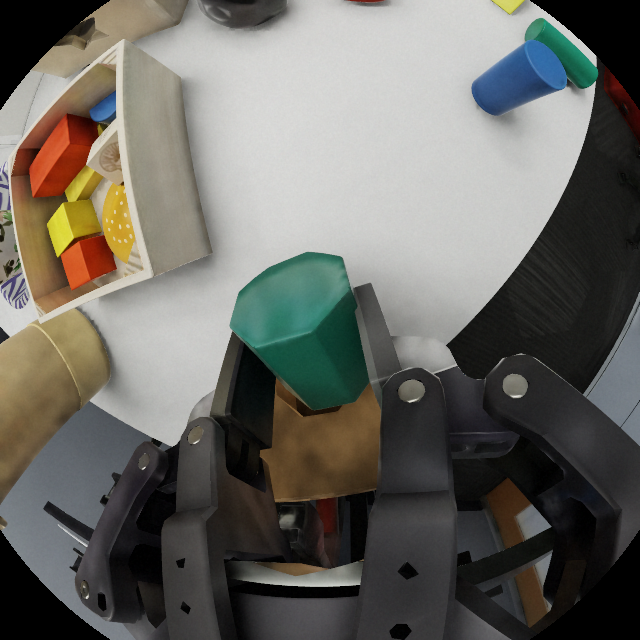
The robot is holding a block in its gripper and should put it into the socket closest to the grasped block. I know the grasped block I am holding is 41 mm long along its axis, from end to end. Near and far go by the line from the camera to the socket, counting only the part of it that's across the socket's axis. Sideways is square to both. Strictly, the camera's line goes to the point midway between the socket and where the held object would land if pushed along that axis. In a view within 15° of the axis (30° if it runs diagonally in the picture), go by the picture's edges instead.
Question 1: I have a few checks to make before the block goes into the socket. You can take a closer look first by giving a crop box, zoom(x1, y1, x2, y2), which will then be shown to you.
zoom(230, 240, 470, 480)
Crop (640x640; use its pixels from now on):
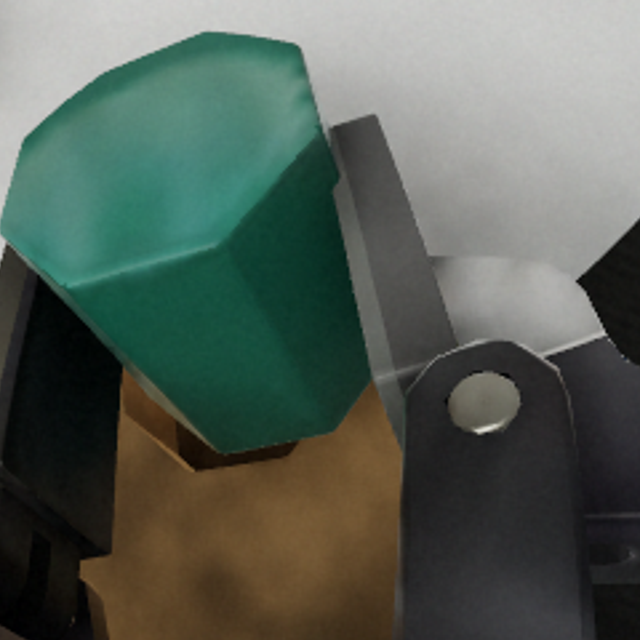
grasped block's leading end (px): x=262, y=335
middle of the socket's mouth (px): x=221, y=356
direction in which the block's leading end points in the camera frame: [0.35, 0.66, 0.66]
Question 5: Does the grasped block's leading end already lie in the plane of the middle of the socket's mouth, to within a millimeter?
no
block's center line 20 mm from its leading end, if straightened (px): x=217, y=266
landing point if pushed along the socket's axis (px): x=282, y=367
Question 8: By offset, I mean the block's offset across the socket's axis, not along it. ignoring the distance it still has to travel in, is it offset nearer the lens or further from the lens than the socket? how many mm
nearer the lens, 9 mm
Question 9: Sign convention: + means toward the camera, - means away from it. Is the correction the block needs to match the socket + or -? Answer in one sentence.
The correction is -.
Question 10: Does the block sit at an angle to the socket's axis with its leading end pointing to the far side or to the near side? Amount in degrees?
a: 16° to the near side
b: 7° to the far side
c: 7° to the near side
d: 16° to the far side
c
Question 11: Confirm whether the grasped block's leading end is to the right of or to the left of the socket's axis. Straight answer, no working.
right
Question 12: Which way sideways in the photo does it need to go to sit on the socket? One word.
left
